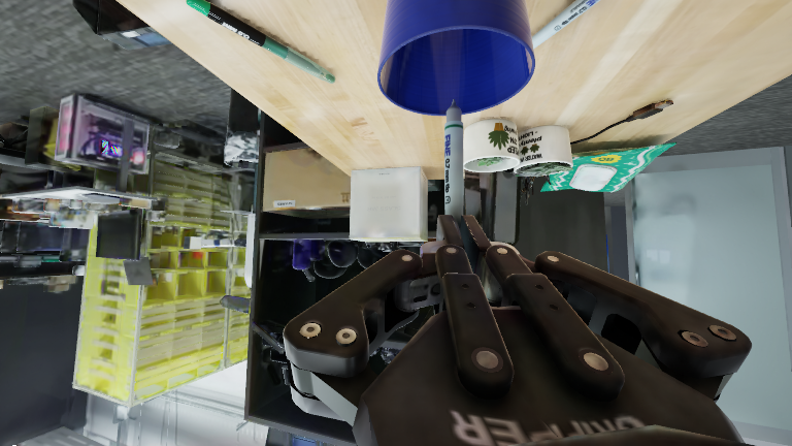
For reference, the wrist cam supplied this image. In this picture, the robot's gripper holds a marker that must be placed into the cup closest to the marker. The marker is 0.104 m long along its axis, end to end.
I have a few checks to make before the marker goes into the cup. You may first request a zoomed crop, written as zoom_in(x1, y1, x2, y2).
zoom_in(340, 0, 590, 250)
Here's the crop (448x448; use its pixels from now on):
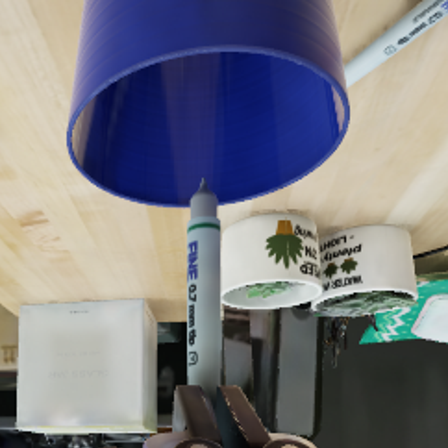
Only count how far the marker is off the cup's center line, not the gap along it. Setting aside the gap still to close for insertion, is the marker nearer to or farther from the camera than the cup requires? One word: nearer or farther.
farther
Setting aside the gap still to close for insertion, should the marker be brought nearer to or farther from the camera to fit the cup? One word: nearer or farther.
nearer
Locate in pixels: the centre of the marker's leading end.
(203, 178)
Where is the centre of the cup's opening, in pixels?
(201, 147)
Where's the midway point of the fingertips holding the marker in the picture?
(204, 413)
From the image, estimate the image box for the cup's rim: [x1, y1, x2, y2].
[71, 52, 343, 206]
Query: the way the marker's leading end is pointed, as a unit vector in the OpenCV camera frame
[0.02, -0.99, 0.10]
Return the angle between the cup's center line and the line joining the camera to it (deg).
60°
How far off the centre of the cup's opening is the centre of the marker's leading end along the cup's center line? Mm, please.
3.6 mm
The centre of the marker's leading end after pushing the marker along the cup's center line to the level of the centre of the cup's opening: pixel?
(203, 167)
